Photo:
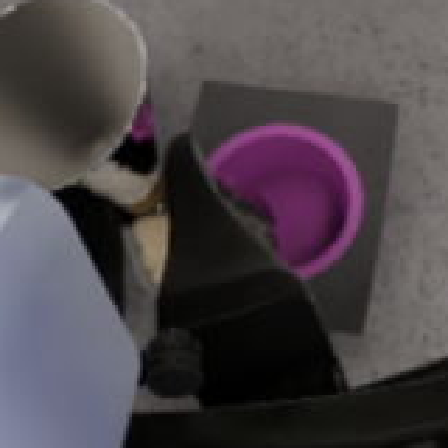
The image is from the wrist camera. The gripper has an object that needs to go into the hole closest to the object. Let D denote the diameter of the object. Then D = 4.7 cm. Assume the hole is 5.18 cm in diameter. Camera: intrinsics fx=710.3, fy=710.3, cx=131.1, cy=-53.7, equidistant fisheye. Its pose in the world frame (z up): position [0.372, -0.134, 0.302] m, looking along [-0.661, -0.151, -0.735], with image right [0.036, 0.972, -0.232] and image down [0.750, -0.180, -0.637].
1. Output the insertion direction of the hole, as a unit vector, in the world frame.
[0.00, 0.00, -1.00]

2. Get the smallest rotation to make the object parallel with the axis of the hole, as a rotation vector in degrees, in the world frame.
[-7, -1, 0]

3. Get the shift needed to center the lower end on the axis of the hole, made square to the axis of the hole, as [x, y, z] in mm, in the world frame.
[-19.7, 23.9, 0.0]

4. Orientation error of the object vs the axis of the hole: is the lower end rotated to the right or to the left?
right

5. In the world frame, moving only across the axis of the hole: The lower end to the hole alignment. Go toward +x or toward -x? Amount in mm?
19.7 mm -x

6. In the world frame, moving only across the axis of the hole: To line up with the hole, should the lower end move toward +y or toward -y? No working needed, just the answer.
+y

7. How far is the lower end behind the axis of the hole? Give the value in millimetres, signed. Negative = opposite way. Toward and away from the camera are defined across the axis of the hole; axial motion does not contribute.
-15.0

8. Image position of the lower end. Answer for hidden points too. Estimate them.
(203, 243)

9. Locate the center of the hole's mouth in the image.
(276, 201)

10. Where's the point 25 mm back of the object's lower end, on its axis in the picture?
(180, 223)

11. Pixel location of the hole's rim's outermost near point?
(299, 267)

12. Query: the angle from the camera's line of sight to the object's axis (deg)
21

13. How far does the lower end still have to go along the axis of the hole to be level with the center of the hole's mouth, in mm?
Hard to tell from this far: about 13 to 40 mm. A closer look would help.

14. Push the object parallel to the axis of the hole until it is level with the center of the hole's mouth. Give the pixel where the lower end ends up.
(214, 263)

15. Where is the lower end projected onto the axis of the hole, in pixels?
(272, 175)
